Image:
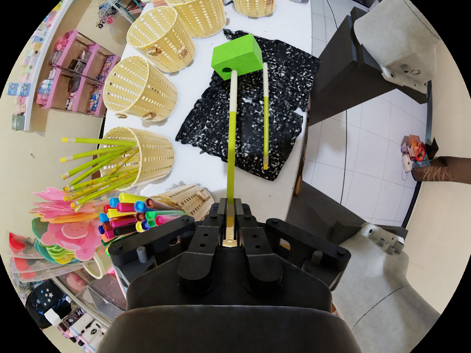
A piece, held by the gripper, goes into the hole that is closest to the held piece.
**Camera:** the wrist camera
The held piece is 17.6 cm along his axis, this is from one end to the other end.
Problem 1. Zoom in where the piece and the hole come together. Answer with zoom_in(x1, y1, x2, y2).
zoom_in(200, 50, 300, 150)
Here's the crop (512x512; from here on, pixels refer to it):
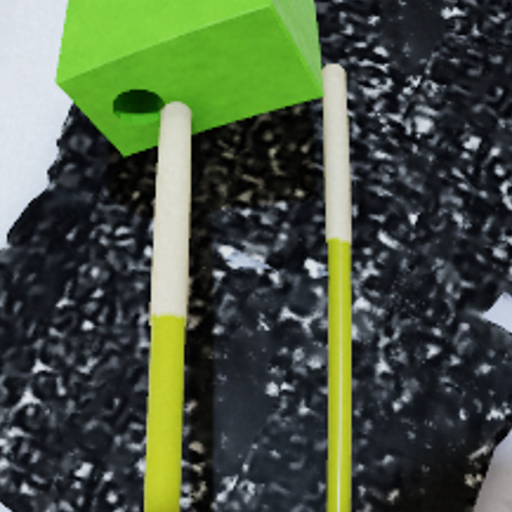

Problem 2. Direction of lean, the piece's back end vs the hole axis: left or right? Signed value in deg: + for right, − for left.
0

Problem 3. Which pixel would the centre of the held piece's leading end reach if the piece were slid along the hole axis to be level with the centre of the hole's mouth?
[176, 107]

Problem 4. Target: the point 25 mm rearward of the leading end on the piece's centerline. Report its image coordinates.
[173, 183]

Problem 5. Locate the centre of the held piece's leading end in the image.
[176, 109]

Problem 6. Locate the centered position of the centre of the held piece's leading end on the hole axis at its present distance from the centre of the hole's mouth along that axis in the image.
[138, 108]

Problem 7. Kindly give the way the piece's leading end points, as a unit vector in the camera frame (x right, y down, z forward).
[0.02, -0.98, 0.18]
